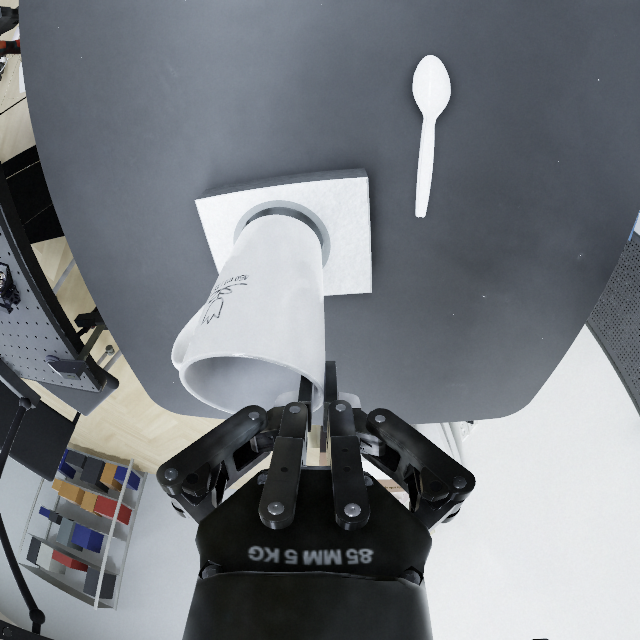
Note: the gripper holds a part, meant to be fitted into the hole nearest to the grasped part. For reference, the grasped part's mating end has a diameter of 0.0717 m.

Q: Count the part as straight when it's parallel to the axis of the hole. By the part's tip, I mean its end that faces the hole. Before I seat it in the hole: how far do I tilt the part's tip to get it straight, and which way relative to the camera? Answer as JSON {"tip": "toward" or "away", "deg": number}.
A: {"tip": "away", "deg": 9}
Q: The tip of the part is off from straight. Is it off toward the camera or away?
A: toward
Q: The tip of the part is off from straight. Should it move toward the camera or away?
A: away
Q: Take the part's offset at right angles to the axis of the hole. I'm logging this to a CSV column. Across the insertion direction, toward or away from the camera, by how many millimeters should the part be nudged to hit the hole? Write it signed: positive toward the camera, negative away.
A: -3.9
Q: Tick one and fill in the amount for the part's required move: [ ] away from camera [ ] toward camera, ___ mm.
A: Away from camera, 3.9 mm
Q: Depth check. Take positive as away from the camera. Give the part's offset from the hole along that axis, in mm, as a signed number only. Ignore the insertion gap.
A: -3.9
